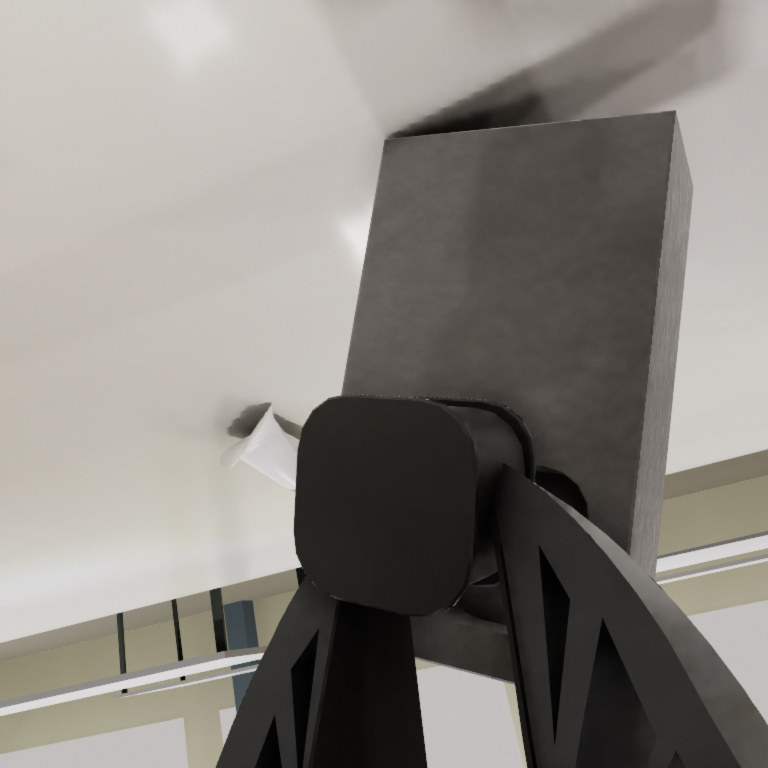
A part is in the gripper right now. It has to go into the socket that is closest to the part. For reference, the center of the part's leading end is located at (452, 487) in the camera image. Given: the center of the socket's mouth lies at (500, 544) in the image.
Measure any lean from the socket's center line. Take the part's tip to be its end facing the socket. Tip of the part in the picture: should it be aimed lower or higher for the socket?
lower
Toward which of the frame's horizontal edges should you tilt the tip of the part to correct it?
Toward the bottom edge
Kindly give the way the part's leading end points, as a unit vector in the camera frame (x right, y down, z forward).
[0.53, 0.03, 0.85]
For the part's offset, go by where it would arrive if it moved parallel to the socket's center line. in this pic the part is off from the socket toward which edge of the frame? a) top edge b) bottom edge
a
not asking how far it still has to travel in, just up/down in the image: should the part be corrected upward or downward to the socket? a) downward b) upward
a
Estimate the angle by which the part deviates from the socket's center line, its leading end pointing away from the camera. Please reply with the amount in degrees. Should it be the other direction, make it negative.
-4
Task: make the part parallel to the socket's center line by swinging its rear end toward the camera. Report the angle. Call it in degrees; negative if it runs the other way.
4
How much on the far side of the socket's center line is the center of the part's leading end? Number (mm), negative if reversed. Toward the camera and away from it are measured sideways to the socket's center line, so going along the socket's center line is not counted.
-0.5
